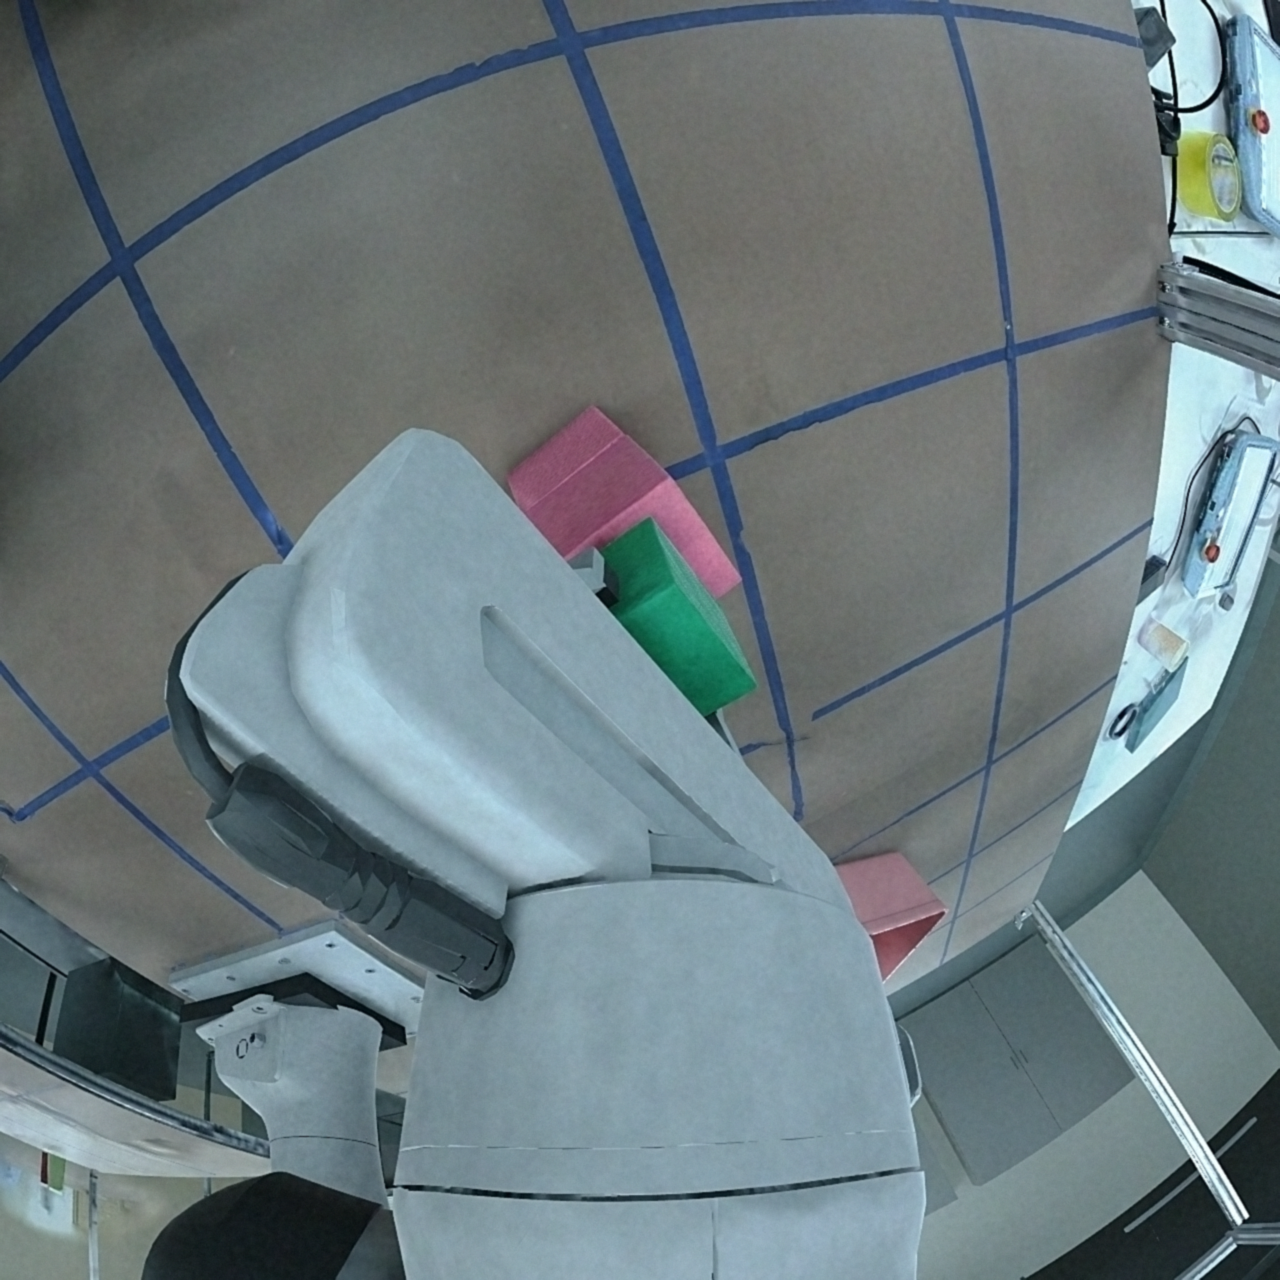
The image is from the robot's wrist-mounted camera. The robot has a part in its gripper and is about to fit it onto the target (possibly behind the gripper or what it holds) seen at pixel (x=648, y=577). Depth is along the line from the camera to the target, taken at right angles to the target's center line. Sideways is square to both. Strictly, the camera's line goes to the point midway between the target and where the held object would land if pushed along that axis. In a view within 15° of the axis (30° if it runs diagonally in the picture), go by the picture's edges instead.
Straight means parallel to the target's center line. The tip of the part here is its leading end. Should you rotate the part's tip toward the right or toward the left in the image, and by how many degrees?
Toward the left, 9°
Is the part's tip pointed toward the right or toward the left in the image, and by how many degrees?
Toward the right, 9°
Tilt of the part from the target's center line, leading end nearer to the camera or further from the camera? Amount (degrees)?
further, 7°
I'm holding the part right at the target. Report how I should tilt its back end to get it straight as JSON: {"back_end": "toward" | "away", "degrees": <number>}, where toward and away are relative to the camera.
{"back_end": "away", "degrees": 7}
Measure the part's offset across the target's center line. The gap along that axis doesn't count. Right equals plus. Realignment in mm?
11 mm
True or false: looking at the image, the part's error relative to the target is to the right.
False
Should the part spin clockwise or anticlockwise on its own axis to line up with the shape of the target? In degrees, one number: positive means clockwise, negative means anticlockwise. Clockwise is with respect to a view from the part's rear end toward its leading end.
1
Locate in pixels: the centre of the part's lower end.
(629, 602)
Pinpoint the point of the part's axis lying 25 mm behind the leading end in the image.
(635, 638)
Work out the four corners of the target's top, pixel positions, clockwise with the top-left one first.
(540, 575), (672, 475), (744, 580), (627, 666)
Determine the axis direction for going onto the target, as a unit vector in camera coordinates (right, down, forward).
[-0.28, -0.54, 0.79]
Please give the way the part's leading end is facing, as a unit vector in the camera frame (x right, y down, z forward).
[-0.09, -0.53, 0.84]
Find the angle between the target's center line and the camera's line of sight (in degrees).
33°
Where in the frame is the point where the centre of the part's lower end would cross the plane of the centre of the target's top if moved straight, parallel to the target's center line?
(621, 587)
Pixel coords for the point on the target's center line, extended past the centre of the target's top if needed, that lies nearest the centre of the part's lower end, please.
(657, 593)
